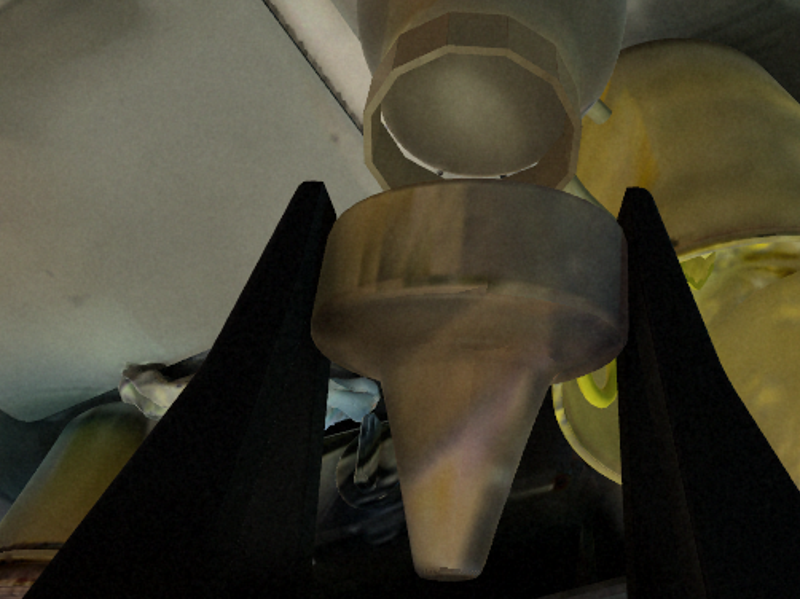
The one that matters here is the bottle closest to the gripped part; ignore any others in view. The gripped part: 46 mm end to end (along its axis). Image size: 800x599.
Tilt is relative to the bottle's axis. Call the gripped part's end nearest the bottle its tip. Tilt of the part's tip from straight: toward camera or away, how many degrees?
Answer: Toward, 23°

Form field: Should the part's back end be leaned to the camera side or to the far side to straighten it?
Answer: The back end should be leaned 23° to the camera side.

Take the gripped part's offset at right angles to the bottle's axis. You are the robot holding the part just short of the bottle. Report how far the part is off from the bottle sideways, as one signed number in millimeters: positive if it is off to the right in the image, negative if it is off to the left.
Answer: +1.5 mm

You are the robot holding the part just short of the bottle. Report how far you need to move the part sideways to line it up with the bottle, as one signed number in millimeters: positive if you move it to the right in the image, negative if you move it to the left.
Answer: -1.5 mm
